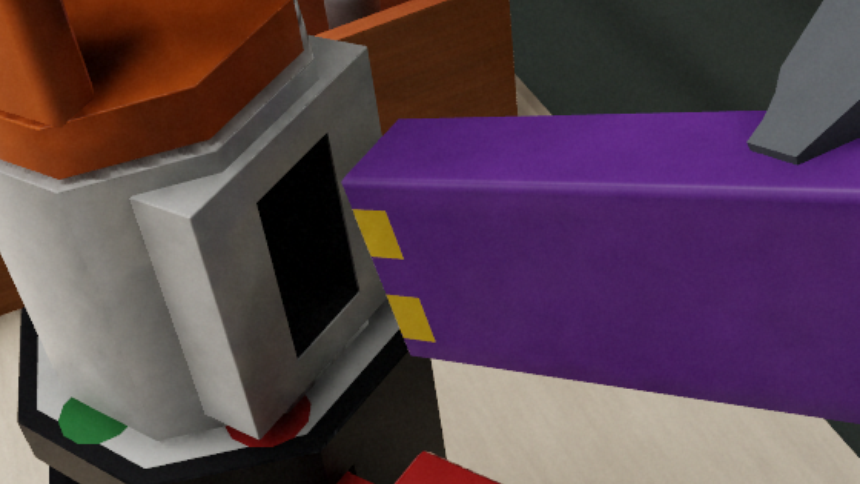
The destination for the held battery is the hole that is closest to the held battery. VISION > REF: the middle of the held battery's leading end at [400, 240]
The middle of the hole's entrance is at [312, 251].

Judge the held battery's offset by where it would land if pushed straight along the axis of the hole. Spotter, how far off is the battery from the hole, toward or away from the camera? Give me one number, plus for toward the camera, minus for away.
+4 mm
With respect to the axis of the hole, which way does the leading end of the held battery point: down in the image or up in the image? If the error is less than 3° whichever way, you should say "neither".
Down
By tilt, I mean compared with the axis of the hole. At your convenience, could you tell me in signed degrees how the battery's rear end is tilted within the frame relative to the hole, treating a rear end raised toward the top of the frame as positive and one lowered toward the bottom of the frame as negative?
+11°
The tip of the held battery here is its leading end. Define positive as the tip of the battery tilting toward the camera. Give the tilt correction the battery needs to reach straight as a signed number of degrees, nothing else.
8
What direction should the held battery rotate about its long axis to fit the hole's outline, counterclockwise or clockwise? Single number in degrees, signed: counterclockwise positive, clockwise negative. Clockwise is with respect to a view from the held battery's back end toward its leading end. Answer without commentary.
2
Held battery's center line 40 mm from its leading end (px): [812, 268]
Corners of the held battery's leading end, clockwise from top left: [395, 113], [460, 293], [405, 361], [332, 180]
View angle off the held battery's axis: 55°
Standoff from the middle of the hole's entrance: 13 mm
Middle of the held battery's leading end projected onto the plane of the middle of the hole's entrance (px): [304, 210]
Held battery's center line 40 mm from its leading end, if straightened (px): [804, 366]
